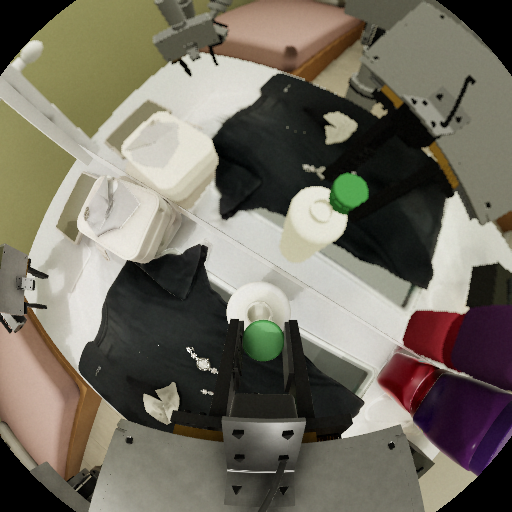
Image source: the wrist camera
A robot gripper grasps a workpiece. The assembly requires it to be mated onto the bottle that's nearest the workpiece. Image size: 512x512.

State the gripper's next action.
Swing the workpiece's back end 6 degrees down in the image, pivoting on its leading end. Shift the workpiece 4.4 mm left and 16.3 mm up in the image. Then push it straight on.
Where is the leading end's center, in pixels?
x=263, y=336
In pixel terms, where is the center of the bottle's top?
x=258, y=315
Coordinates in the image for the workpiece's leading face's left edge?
x=244, y=336
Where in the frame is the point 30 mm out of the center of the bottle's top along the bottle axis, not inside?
x=257, y=320
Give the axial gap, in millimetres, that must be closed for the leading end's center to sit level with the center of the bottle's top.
Hard to tell from nearly end-on: roughly 2 to 23 mm. A side view would settle it.
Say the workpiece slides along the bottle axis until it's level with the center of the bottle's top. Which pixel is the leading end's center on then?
x=263, y=332
